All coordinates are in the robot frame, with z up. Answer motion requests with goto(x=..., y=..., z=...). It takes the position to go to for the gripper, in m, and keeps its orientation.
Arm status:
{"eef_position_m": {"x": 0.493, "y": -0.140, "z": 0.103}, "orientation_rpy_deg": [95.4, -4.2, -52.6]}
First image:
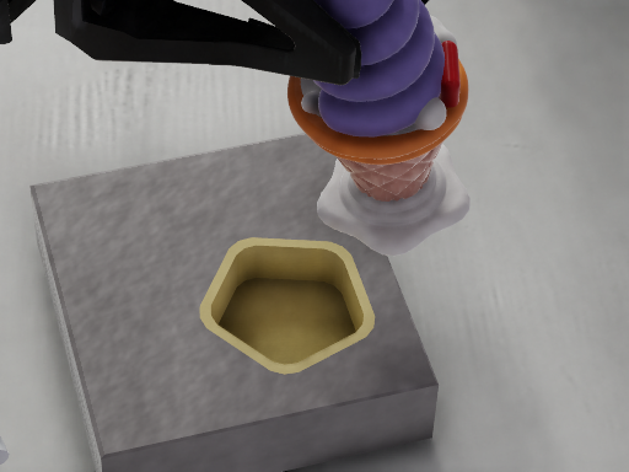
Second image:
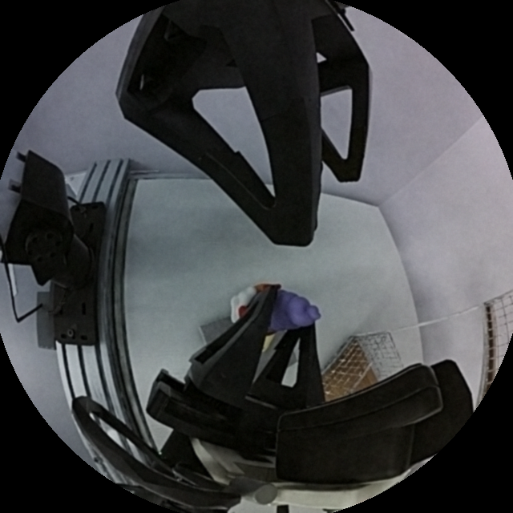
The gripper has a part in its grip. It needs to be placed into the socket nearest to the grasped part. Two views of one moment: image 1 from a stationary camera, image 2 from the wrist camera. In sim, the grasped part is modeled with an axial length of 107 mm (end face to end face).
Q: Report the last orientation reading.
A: [95.4, -4.2, -52.6]
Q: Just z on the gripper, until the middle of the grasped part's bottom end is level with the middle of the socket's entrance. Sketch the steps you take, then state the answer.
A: Now at {"x": 0.493, "y": -0.140, "z": 0.103}
Move by {"x": 0.000, "y": 0.000, "z": -0.027}
x: 0.493 + 0.000 = 0.493
y: -0.140 + 0.000 = -0.140
z: 0.103 - 0.027 = 0.076
So: goto(x=0.493, y=-0.140, z=0.076)
